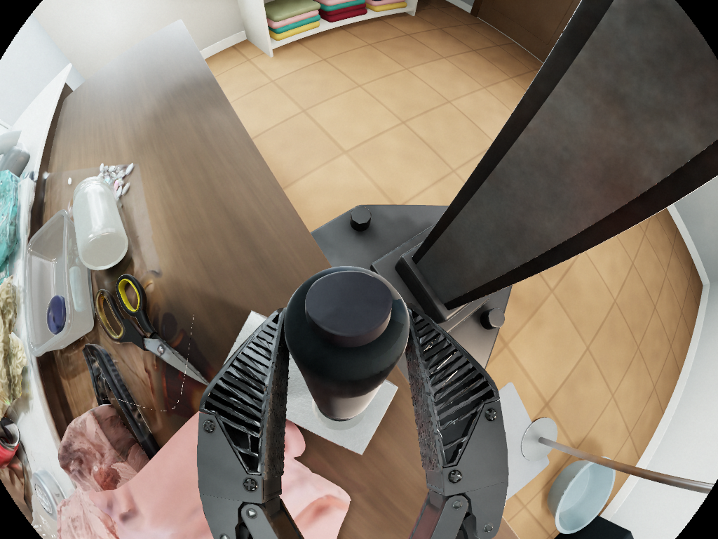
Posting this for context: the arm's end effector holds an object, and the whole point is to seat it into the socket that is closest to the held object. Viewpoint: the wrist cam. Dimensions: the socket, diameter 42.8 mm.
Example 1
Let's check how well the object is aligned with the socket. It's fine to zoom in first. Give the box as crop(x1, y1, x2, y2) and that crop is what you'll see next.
crop(160, 189, 510, 539)
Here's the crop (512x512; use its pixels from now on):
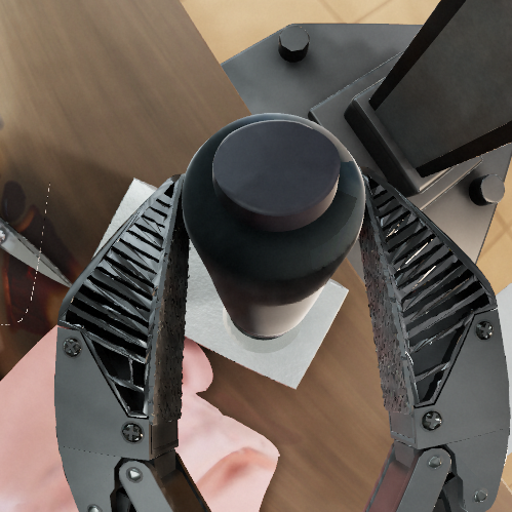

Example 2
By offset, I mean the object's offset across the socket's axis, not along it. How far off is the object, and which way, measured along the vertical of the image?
9 mm toward the top

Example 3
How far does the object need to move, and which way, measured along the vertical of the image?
9 mm toward the bottom

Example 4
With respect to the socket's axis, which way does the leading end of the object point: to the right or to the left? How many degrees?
Left, 1°

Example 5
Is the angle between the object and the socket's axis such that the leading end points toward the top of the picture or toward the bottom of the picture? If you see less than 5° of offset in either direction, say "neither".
Down

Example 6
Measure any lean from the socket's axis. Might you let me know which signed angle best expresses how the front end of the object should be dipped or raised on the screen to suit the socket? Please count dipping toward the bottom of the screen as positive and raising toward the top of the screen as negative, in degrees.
-24°
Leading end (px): (266, 303)
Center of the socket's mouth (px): (262, 316)
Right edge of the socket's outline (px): (303, 315)
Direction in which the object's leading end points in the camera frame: [-0.07, 0.64, 0.77]
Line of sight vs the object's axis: 14°

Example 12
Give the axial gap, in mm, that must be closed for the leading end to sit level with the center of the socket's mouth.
Unclear when looking along the axis: probably 0 to 16 mm. A side view would help.
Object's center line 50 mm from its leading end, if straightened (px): (265, 324)
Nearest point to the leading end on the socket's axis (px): (262, 319)
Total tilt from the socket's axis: 24°
